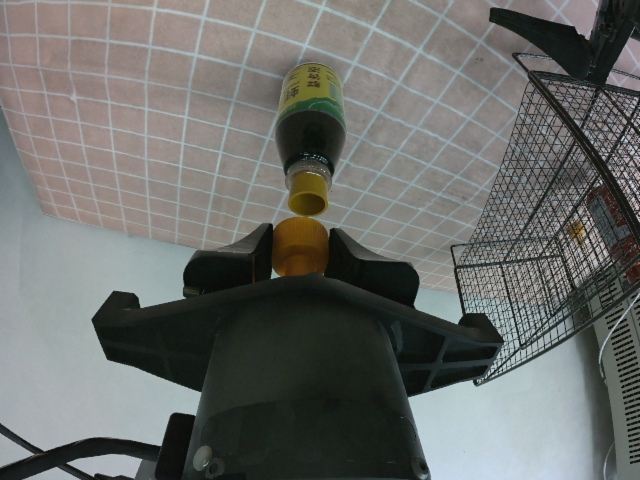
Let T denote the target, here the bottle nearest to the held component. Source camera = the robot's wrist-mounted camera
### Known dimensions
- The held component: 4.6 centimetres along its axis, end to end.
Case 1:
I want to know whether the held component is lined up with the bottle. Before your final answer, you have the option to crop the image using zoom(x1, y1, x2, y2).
zoom(210, 120, 400, 310)
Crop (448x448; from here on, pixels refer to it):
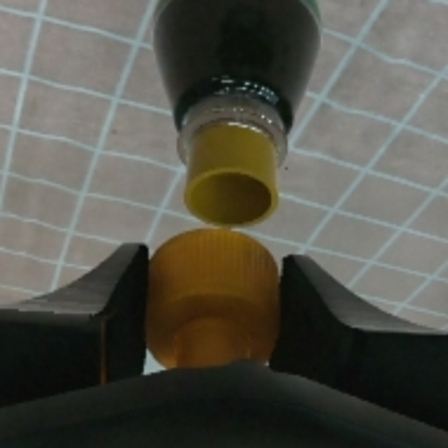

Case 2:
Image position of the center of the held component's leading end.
[212, 277]

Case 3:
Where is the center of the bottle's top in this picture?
[231, 199]

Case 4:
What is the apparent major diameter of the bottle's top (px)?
95

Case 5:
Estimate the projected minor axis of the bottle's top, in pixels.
60

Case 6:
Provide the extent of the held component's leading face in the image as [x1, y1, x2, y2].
[146, 226, 279, 323]

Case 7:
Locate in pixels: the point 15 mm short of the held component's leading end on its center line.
[211, 324]

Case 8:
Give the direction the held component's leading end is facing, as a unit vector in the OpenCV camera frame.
[-0.03, -0.69, 0.72]

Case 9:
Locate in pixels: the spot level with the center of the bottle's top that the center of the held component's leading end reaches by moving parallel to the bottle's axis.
[217, 179]

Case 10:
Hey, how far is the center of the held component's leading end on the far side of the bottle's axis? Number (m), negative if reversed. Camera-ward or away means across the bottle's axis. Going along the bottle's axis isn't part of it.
-0.0078

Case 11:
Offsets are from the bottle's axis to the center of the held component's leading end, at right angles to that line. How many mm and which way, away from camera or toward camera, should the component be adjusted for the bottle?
7.8 mm away from the camera.

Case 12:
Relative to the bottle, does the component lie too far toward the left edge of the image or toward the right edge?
It lies too far toward the left edge.

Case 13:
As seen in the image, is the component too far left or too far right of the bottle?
Too far left

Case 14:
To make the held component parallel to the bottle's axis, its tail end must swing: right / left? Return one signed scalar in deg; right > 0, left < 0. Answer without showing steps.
-1

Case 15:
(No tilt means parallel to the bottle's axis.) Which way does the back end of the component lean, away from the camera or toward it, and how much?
Toward the camera, 13 degrees.

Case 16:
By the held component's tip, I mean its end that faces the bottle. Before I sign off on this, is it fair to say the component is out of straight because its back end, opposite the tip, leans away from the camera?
No
